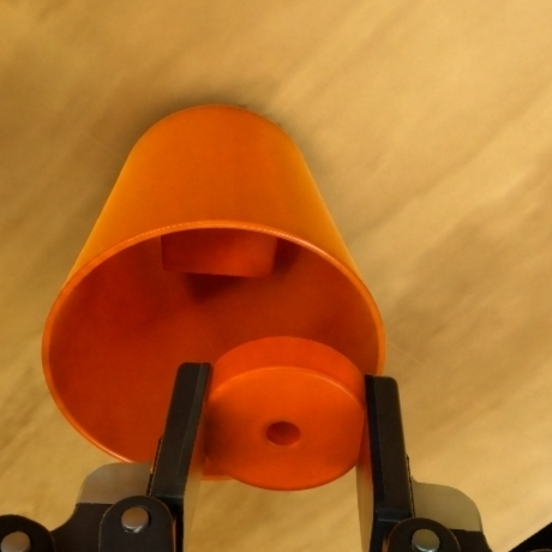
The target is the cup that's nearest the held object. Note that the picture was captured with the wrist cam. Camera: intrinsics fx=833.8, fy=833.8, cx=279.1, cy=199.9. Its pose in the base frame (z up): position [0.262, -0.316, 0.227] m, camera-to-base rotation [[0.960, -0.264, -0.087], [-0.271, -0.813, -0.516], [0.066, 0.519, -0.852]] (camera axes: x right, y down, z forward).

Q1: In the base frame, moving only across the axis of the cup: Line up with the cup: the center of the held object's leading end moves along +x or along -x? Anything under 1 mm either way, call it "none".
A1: -x
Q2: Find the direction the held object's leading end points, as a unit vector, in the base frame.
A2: [0.10, -0.02, -1.00]
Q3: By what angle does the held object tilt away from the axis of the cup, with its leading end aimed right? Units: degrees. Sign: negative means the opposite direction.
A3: 5.6
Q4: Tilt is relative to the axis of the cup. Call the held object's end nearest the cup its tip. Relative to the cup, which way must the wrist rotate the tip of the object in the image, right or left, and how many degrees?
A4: Left, 5.6 degrees
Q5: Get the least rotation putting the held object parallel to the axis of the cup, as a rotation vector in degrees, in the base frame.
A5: [1, 6, 0]
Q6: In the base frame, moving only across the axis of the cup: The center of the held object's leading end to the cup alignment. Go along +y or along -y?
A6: +y
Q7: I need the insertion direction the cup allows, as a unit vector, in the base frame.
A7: [0.00, 0.00, -1.00]
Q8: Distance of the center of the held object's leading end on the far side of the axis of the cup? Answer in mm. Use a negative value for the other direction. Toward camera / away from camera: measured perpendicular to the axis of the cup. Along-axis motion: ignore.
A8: 0.3
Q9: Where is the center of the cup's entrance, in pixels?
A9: (216, 365)
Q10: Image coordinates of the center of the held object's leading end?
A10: (285, 399)
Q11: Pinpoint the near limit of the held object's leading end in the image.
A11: (283, 334)
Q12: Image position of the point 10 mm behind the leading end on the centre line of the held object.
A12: (283, 434)
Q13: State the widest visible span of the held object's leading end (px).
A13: 167
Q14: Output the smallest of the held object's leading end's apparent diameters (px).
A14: 122
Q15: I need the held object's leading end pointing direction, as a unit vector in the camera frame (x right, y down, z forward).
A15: [0.03, -0.53, 0.85]
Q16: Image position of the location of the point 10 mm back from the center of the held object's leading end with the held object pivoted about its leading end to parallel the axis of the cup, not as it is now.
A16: (288, 433)
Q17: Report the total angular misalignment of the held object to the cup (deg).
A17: 5.6
